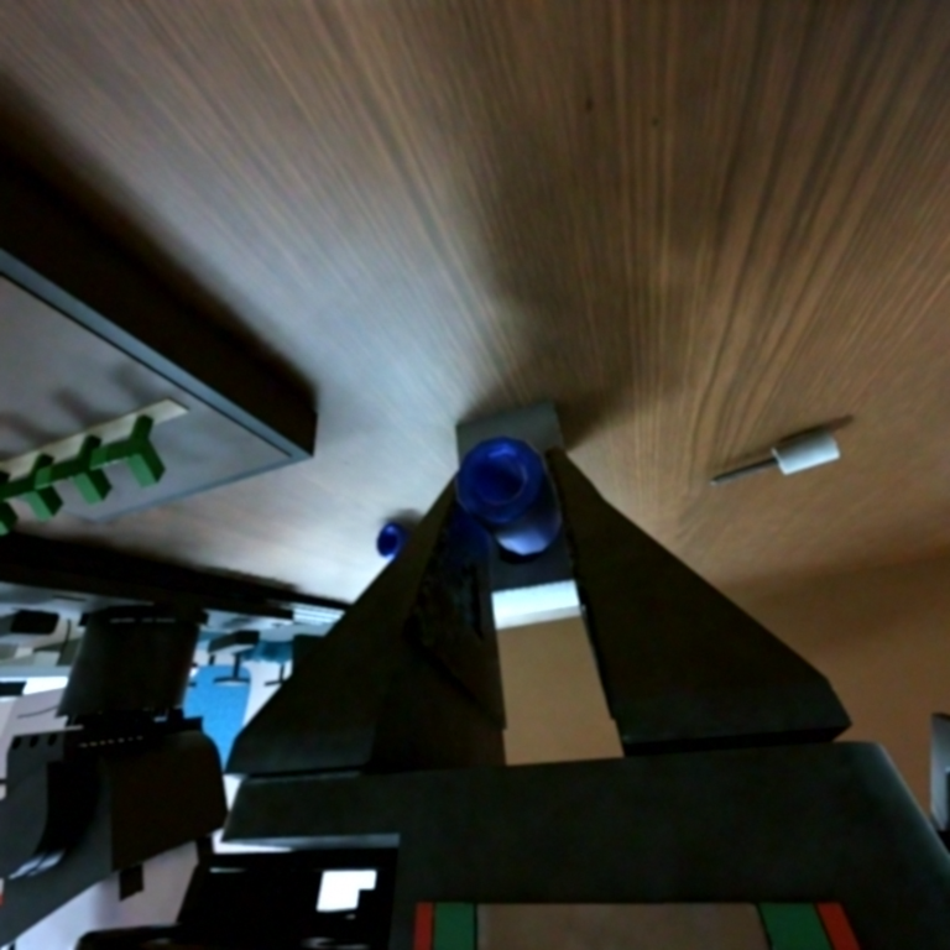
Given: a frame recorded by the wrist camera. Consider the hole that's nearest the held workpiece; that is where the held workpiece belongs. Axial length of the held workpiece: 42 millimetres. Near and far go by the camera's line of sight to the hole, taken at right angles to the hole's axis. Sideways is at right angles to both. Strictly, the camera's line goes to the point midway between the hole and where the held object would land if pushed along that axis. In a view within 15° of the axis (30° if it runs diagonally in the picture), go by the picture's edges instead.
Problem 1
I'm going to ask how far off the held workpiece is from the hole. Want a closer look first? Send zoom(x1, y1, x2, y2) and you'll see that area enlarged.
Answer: zoom(440, 410, 650, 620)
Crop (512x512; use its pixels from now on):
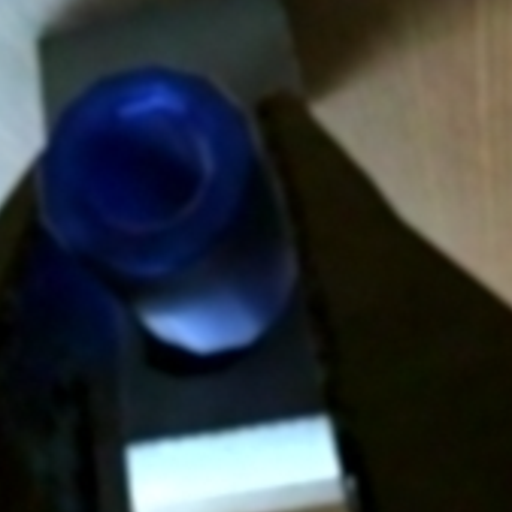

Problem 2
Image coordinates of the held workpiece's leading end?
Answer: [211, 269]

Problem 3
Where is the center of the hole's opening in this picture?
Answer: [188, 294]

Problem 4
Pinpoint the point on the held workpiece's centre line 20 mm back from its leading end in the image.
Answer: [184, 226]

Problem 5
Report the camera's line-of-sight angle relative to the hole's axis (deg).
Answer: 21

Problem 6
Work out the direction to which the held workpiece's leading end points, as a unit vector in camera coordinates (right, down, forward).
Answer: [0.28, 0.35, 0.90]

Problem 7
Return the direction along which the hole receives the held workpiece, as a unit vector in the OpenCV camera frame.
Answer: [0.26, 0.43, 0.86]

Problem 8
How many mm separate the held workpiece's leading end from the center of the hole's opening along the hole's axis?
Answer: 4 mm

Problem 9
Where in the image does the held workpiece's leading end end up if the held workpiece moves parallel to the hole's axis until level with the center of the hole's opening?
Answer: [215, 277]

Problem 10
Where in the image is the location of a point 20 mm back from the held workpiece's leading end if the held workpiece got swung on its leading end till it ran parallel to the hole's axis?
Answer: [185, 211]

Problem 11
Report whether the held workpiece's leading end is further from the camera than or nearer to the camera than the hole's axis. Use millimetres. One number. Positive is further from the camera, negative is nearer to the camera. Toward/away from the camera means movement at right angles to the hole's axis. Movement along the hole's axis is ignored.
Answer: 0

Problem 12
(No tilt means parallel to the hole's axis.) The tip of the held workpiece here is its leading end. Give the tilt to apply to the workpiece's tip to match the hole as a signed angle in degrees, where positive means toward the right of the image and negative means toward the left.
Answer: -3°

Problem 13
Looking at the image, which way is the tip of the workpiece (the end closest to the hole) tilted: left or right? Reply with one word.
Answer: right

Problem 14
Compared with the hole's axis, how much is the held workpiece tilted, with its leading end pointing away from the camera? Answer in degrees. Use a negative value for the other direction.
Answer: 5

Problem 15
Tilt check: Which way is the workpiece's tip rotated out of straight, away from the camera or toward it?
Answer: The tip is rotated 5° away from the camera.

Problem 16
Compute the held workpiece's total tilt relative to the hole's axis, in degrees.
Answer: 5
